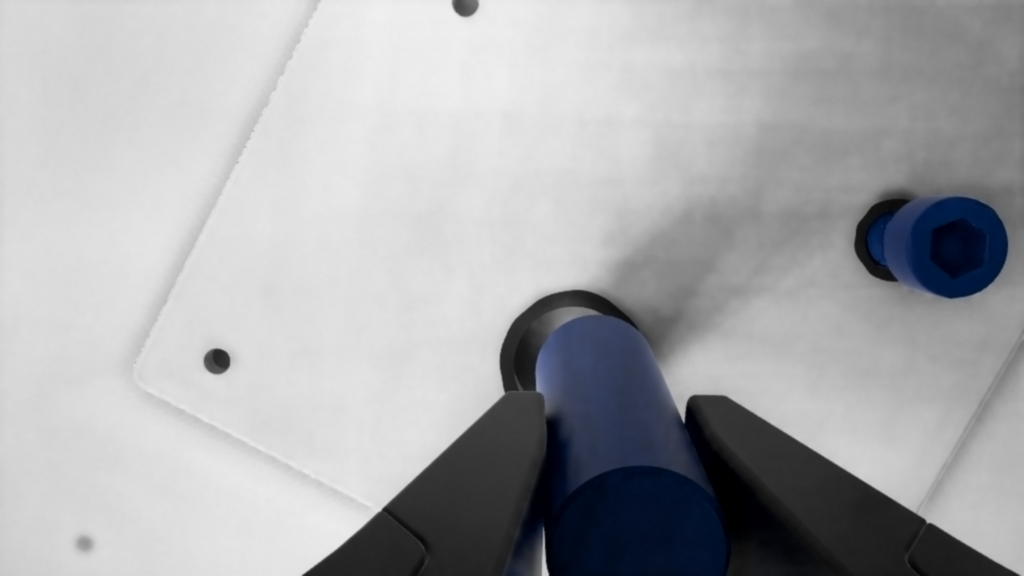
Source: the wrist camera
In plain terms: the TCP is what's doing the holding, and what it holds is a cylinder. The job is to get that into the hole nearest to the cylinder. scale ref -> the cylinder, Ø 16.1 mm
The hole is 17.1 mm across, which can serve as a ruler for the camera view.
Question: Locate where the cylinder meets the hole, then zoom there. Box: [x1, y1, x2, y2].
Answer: [410, 220, 760, 570]
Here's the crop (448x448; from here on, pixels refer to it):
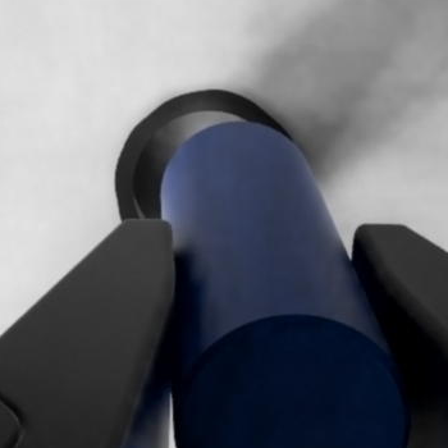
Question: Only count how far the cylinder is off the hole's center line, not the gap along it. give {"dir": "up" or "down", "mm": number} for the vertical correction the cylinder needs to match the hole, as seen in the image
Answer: {"dir": "down", "mm": 0.8}
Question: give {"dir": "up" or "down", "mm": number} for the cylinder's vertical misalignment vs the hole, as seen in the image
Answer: {"dir": "up", "mm": 0.8}
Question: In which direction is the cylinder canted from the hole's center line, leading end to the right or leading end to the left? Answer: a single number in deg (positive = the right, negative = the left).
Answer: +1
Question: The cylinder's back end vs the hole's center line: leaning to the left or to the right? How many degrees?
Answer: Left, 1°
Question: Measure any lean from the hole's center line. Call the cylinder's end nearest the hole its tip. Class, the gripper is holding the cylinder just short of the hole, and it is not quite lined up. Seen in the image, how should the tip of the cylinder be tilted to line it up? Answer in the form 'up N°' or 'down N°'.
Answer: down 8°
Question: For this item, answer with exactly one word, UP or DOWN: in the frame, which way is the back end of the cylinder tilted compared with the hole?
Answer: DOWN
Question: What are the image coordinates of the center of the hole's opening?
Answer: [209, 186]
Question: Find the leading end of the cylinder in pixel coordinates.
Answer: [237, 193]
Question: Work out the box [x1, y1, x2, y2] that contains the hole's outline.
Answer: [132, 110, 285, 261]
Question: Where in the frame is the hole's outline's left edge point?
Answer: [132, 186]
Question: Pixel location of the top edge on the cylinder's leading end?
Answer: [238, 119]
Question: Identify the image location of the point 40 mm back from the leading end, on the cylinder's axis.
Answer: [277, 364]
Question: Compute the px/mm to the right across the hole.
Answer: 8.9
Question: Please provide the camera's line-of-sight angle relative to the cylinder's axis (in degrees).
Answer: 19°
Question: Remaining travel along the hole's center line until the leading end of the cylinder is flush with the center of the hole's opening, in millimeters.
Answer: Can't tell exactly when looking along the axis: about 0 to 11 mm. A side view would settle it.
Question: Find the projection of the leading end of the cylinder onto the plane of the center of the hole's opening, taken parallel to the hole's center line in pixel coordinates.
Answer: [230, 179]
